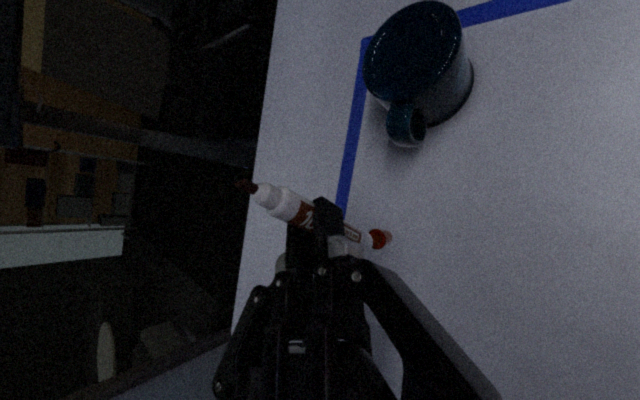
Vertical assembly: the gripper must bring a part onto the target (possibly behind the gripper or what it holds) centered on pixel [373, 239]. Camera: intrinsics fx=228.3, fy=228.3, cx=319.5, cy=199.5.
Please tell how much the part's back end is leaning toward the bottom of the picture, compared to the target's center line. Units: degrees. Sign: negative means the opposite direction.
-20.0
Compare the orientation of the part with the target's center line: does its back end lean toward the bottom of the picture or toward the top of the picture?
Up
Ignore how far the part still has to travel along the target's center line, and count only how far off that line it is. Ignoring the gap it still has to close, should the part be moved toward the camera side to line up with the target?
No
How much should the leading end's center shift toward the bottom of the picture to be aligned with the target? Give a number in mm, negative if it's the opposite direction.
-1.0
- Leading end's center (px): [362, 243]
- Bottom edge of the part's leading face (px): [363, 254]
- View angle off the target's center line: 25.5°
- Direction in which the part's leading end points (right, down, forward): [0.63, 0.38, 0.68]
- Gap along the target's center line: 28.2 mm
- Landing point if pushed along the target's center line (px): [377, 239]
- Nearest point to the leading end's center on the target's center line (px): [358, 242]
